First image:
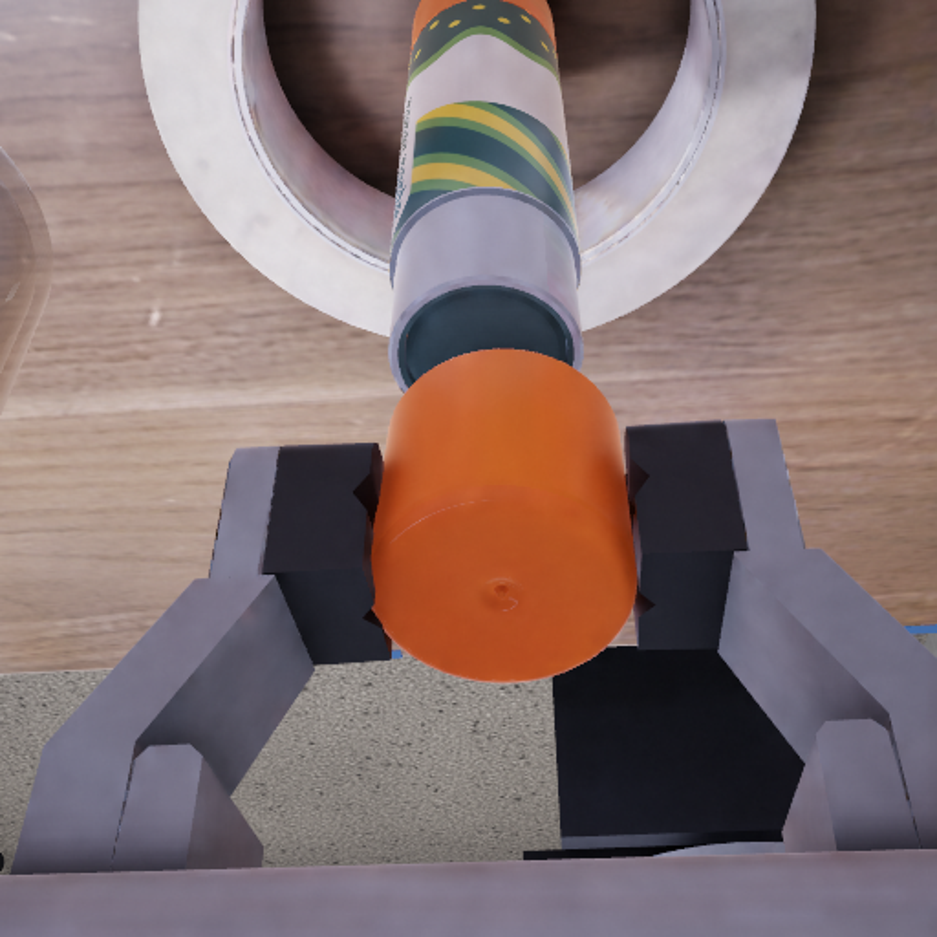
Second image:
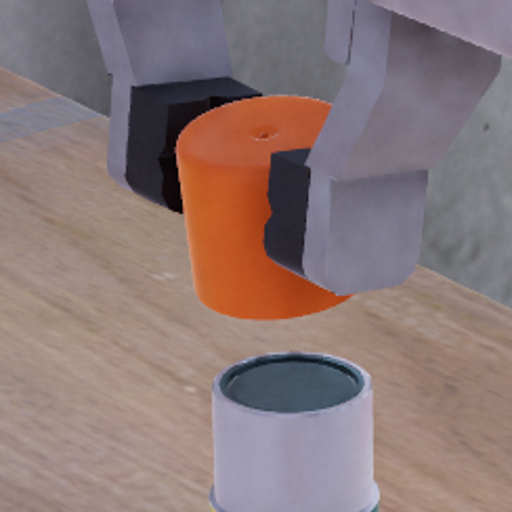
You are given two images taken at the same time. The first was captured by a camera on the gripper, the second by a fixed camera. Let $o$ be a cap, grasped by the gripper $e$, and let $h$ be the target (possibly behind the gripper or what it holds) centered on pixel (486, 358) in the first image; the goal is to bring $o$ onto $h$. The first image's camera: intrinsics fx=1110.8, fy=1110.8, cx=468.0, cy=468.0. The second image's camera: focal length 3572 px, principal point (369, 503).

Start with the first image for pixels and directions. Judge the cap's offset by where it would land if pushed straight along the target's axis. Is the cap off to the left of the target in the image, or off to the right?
It's off to the right.

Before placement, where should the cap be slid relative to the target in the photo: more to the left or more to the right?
It should be slid more to the left.

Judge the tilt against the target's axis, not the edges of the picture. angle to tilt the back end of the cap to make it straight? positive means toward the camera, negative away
-7°

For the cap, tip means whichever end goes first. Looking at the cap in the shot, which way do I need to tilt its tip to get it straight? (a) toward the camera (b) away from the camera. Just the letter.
a
